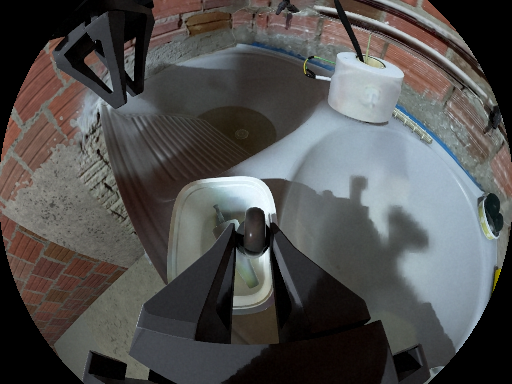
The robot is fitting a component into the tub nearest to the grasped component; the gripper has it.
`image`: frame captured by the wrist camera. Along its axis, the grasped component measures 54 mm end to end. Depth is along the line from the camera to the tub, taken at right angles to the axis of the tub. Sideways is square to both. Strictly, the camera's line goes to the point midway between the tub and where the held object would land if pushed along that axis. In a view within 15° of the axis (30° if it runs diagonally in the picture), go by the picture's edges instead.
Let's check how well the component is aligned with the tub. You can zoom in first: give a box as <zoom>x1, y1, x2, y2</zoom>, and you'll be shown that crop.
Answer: <zoom>130, 84, 430, 384</zoom>
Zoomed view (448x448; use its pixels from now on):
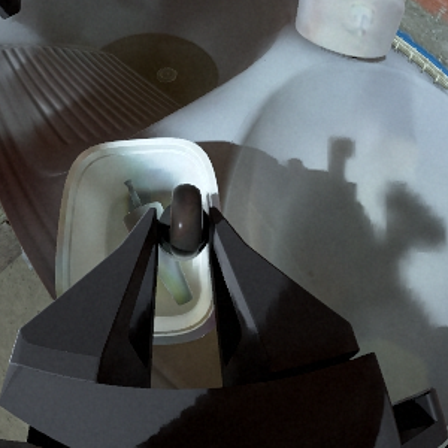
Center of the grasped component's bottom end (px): [181, 238]
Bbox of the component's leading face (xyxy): [158, 215, 205, 261]
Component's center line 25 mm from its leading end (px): [183, 228]
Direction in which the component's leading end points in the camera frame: [-0.05, 0.43, 0.90]
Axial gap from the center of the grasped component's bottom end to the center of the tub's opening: 3.7 mm
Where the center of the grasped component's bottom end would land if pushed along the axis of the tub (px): [182, 239]
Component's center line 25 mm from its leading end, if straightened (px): [179, 224]
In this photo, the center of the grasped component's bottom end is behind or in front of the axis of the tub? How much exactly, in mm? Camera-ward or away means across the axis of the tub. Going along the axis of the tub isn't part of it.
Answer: 15.0 mm in front
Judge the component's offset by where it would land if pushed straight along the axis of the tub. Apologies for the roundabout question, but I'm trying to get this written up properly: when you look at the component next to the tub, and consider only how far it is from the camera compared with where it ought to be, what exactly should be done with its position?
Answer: Move it farther from the camera
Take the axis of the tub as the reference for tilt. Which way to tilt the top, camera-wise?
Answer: Away from the camera.
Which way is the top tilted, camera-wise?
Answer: Toward the camera.
